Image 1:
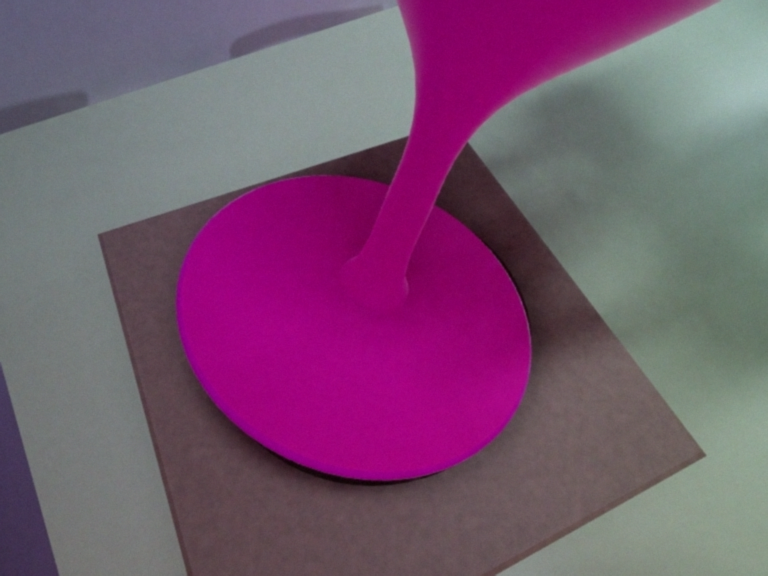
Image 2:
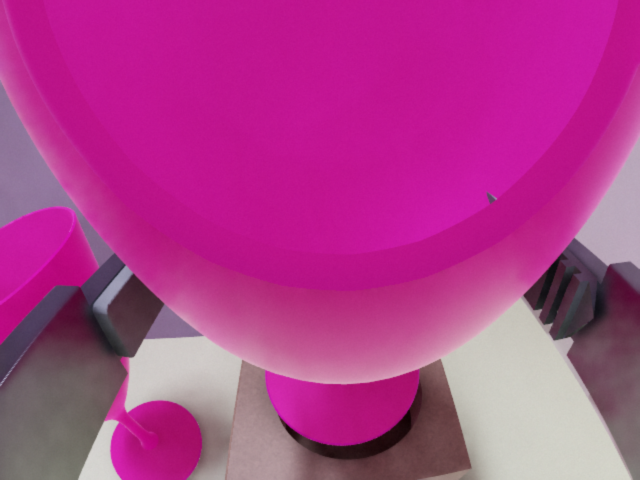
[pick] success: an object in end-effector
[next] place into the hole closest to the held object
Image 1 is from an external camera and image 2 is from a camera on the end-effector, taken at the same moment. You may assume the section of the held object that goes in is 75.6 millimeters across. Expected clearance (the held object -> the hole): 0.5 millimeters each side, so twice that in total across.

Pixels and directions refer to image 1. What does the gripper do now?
Tilt the object's upper end 13.9° to the left and 6.7° nearer to the camera, pivoting on its leading end. Shift the object 1.8 mm to the right and 4.2 mm further from the camera. Then push it straight in.
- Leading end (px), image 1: x=365, y=303
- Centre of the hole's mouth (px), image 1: x=373, y=321
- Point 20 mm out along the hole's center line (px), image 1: x=374, y=276
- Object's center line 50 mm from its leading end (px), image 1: x=450, y=106
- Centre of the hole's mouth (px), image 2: x=348, y=390
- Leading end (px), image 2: x=342, y=369
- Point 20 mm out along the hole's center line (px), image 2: x=348, y=370
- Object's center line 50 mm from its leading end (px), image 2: x=342, y=327
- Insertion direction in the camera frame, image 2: [0.06, 0.82, 0.56]
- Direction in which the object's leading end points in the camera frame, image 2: [0.06, 0.65, 0.76]
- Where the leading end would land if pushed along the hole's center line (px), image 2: x=342, y=385
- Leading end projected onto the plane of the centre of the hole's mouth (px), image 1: x=365, y=336
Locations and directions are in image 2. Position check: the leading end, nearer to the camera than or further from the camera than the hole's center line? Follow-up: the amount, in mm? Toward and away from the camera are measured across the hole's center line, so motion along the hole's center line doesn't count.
Further, 3.3 mm
